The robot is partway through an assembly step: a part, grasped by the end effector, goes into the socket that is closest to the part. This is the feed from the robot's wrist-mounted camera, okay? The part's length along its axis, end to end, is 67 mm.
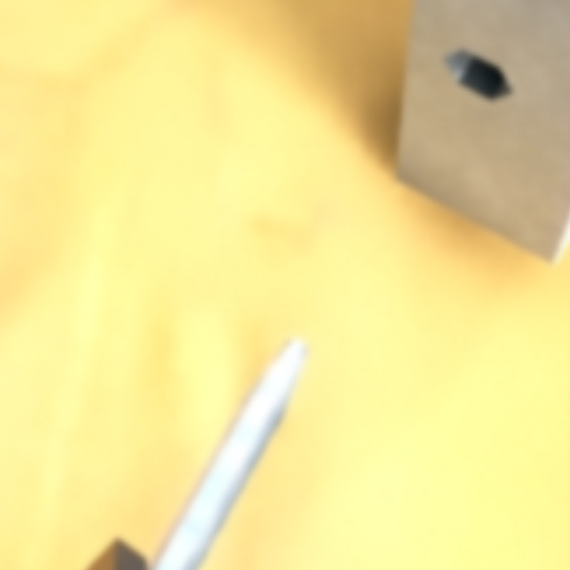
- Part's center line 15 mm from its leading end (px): (231, 464)
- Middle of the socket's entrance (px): (477, 75)
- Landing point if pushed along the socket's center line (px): (457, 97)
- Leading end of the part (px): (298, 344)
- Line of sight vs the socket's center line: 65 degrees
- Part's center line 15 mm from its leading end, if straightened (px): (220, 465)
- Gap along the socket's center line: 33 mm
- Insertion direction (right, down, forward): [0.55, -0.80, 0.22]
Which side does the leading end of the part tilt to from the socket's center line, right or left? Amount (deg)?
3 degrees left
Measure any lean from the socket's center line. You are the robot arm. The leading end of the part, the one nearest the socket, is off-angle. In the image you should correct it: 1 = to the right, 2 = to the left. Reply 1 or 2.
1
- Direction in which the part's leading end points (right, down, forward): [0.49, -0.77, 0.41]
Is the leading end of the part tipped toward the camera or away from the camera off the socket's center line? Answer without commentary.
Away
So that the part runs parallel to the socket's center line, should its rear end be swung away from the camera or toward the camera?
Away
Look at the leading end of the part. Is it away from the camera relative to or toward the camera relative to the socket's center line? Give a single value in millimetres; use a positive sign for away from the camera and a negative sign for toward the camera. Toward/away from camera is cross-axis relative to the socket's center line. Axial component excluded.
7
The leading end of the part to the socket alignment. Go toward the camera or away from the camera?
Toward
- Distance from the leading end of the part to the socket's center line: 7 mm
